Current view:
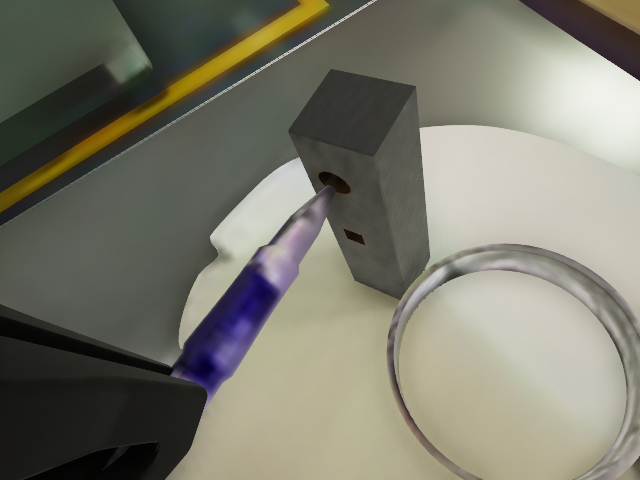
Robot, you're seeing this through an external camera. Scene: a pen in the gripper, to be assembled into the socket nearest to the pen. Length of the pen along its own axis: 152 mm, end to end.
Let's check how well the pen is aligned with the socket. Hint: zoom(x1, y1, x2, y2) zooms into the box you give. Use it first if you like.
zoom(220, 120, 400, 300)
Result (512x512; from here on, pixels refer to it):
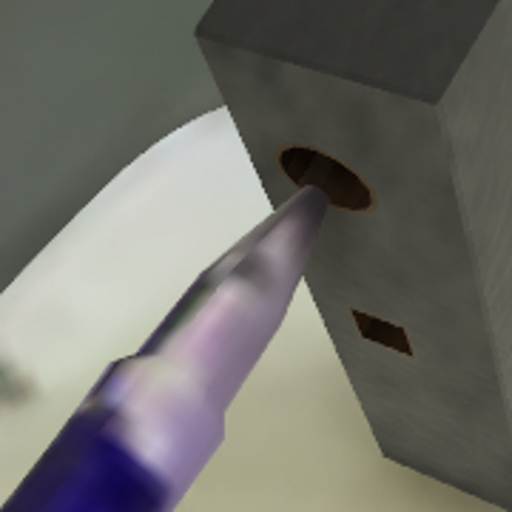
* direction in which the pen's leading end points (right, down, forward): [0.51, -0.75, 0.42]
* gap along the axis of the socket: 1.8 mm

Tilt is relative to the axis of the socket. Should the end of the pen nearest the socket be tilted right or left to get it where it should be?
left

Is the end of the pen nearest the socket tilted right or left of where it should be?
right

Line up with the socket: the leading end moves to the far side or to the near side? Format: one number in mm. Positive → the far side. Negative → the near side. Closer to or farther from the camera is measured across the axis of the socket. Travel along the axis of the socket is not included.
0.2
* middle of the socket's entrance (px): [325, 180]
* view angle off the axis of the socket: 65 deg
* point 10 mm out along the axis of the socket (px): [274, 262]

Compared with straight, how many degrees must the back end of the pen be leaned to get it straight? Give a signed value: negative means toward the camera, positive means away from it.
+6°
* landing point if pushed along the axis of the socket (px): [325, 179]
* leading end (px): [316, 194]
